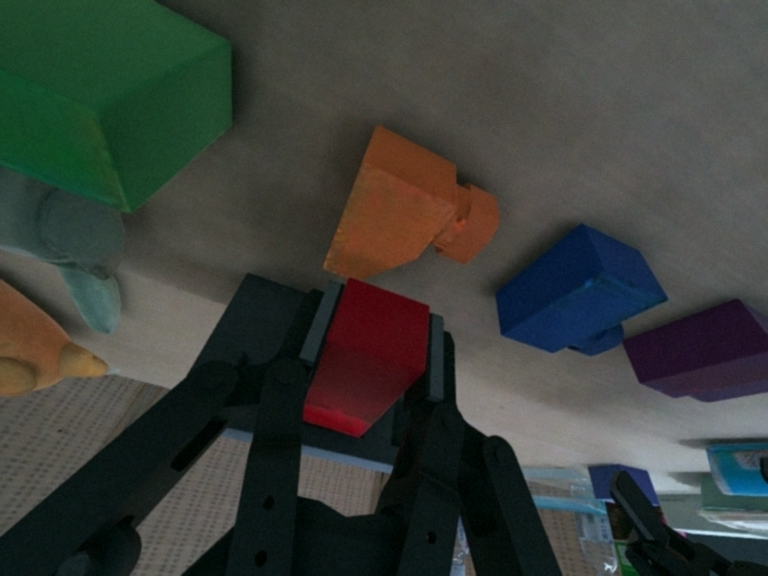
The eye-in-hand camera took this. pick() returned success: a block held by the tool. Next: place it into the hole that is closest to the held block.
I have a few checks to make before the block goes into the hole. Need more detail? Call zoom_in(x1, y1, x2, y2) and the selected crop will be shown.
zoom_in(260, 290, 470, 500)
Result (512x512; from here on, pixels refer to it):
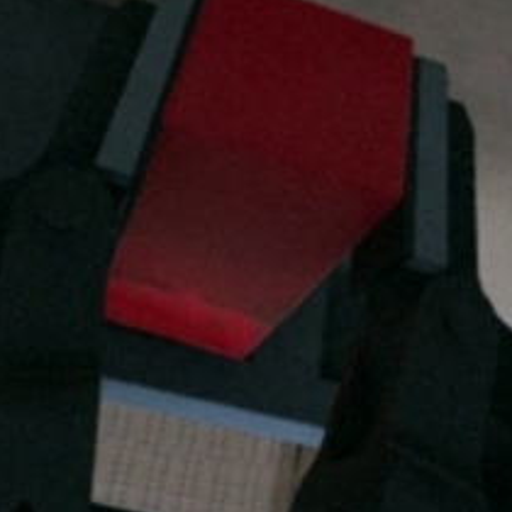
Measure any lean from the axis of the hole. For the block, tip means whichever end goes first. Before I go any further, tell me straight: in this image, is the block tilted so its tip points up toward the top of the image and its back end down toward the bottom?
No
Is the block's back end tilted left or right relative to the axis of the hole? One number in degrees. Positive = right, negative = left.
-4
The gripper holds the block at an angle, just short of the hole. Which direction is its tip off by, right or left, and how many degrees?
Right, 4 degrees
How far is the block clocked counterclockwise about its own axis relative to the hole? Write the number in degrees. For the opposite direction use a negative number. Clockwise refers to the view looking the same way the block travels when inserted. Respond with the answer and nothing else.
-3
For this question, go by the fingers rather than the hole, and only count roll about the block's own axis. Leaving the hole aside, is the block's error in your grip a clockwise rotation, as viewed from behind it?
Yes
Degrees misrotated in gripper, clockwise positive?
+2°
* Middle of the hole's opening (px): (193, 274)
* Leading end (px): (187, 275)
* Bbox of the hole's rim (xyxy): [99, 192, 274, 362]
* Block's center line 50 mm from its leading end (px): (236, 190)
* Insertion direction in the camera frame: [-0.39, 0.54, 0.75]
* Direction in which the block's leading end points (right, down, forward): [-0.31, 0.63, 0.71]
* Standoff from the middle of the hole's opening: 2.5 mm
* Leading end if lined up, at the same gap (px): (196, 271)
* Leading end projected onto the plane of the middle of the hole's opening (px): (185, 277)
